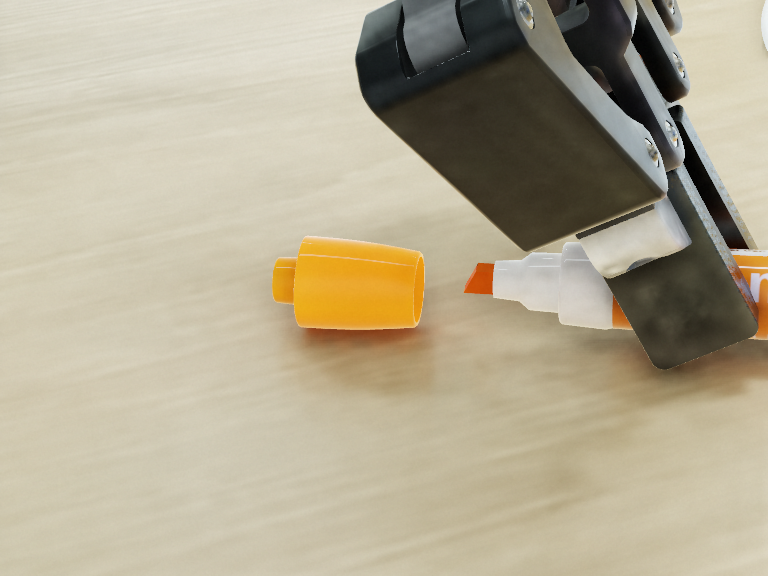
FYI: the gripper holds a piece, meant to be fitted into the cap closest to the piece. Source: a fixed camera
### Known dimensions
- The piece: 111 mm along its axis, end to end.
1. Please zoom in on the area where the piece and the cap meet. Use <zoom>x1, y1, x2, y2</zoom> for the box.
<zoom>340, 180, 610, 450</zoom>
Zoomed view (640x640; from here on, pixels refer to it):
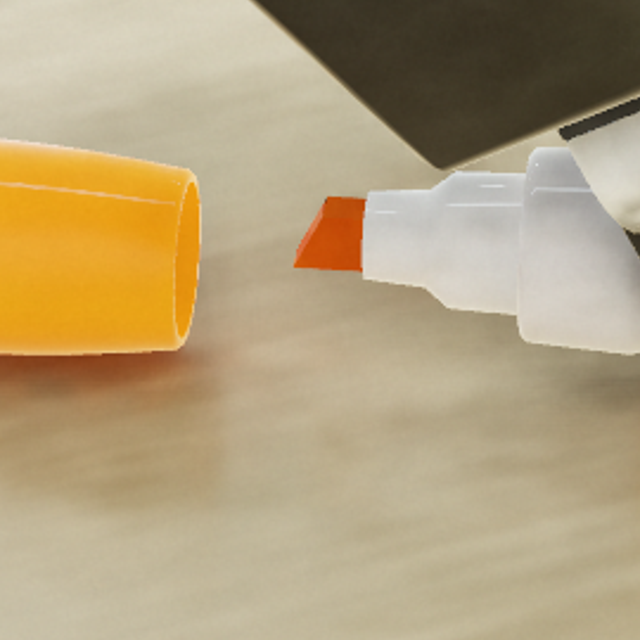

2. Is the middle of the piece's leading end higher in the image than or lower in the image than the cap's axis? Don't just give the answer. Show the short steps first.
Leading end at (295,241), cap at (186,259)
Gap along the axis ≈ 8.7 mm
Pushed straight in, it lands at (191,234)
Its miss has a component of 25.7 px up in the image
Scale that way ≈ 12.09 px/mm
Offset = 25.7 / 12.09 = 2.1 mm
=> Higher

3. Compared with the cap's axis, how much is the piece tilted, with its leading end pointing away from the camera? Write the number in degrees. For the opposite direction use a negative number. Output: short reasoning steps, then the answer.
If it were straight, the piece would be seen about 83° from end-on
It's seen about 83° from end-on
Its back end leans 83 - 83 = 0°
=> 0

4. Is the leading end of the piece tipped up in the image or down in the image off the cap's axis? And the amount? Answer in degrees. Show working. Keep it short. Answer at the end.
Leading end at (295,241)
20 mm back along its center line: (537,255)
If it were straight, that would be at (537,257)
The difference has a component of 2.4 px up in the image
At about 12.21 px/mm, that's 2.4 / 12.21 = 0.2 mm
Its back end leans asin(0.2 / 20) = 1° that way, so its leading end points down in the image
=> Down, 1°

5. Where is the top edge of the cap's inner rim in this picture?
(192,181)

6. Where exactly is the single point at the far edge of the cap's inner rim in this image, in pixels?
(198,260)

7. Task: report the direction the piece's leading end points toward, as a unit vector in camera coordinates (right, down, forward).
[-0.98, -0.06, 0.16]

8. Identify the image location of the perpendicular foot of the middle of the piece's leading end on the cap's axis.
(291,267)
